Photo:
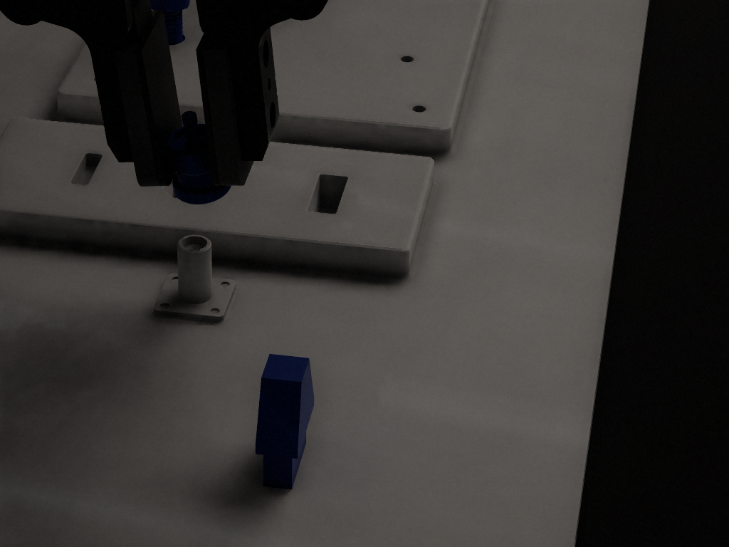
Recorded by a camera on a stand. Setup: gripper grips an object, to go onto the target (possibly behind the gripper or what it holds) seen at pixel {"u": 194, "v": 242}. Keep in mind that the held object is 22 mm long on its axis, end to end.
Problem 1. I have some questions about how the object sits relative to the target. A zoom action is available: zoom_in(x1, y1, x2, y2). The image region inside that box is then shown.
zoom_in(70, 80, 300, 310)
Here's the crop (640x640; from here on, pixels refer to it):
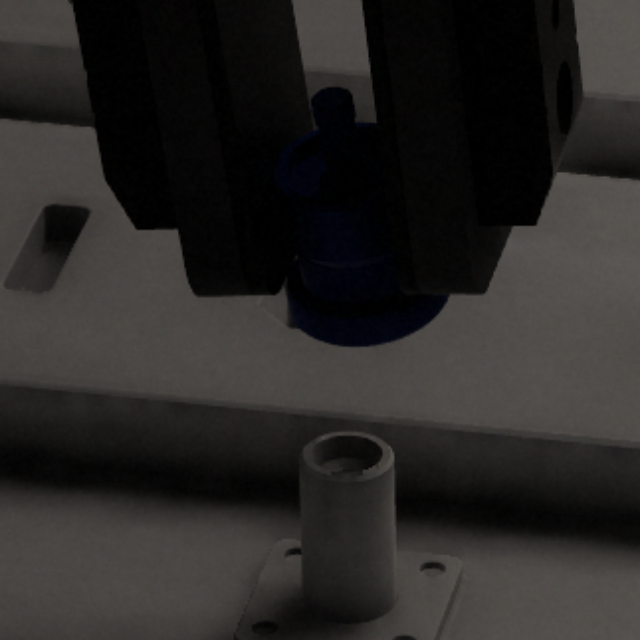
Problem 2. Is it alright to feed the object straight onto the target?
No. Tilt the object's top 8.3° to the right and 5.8° away from the viewer, pivoting on its bottom. Shift the object 2.3 mm to the left and 2.8 mm toward the viewer. Then push it straight on.
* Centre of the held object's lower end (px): (371, 300)
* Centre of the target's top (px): (346, 453)
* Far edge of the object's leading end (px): (369, 253)
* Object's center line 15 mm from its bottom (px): (343, 160)
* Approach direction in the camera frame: [-0.02, 0.85, 0.53]
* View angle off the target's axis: 58.8°
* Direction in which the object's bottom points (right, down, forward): [0.12, 0.78, 0.61]
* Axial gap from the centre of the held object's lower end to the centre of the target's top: 13.8 mm
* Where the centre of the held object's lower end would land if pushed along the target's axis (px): (373, 437)
